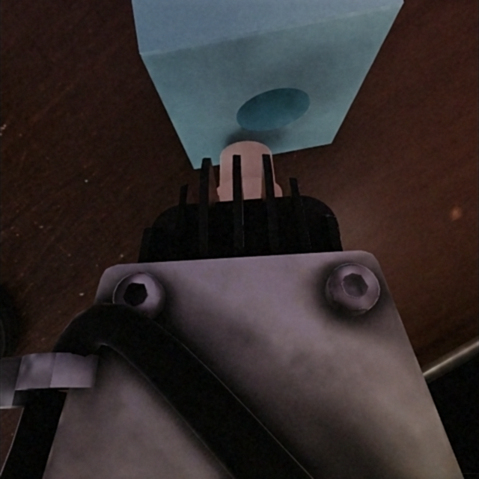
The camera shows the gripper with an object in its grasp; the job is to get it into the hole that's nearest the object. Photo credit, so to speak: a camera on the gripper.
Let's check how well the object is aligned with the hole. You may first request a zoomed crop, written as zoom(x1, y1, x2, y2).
zoom(150, 40, 360, 250)
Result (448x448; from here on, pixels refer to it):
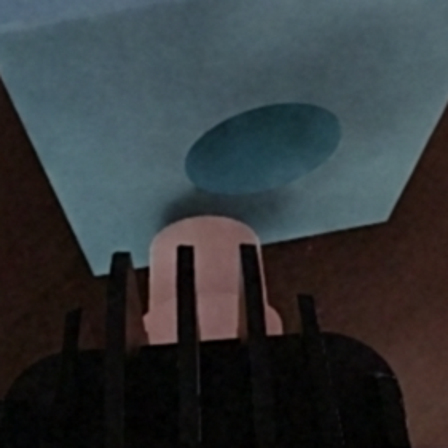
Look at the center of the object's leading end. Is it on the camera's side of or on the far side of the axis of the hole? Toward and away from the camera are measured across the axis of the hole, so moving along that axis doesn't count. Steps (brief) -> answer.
Leading end at (204, 245), hole at (262, 153)
Gap along the axis ≈ 8.9 mm
Pushed straight in, it lands at (197, 209)
Its miss has a component of 38.7 px away from the camera
Scale that way ≈ 2.25 px/mm
Offset = 38.7 / 2.25 = 17.2 mm
Answer: far side
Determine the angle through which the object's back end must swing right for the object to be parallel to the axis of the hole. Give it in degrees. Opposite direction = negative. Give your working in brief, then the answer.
Leading end at (204, 245)
10 mm back along its center line: (206, 285)
If it were straight, that would be at (212, 287)
The difference has a component of 5.1 px left
At about 4.52 px/mm, that's 5.1 / 4.52 = 1.1 mm
Its back end leans asin(1.1 / 10) = 6° that way, so its leading end points right
Answer: 6
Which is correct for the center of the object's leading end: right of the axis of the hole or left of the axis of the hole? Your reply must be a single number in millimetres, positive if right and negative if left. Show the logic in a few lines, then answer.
Leading end at (204, 245), hole at (262, 153)
Gap along the axis ≈ 8.9 mm
Pushed straight in, it lands at (197, 209)
Its miss has a component of 74.8 px left
Scale that way ≈ 4.71 px/mm
Offset = 74.8 / 4.71 = 15.9 mm
Answer: -15.9
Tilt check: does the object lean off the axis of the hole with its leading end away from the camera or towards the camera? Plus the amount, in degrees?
10° away
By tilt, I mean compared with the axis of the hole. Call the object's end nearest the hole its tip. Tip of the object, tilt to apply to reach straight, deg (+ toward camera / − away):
10°
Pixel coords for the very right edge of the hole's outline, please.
(342, 133)
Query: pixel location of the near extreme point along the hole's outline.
(258, 107)
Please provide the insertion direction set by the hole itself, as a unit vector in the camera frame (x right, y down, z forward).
[-0.18, -0.97, 0.17]
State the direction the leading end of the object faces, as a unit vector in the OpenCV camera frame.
[-0.04, -0.95, 0.31]
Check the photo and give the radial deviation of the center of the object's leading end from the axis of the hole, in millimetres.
23.4
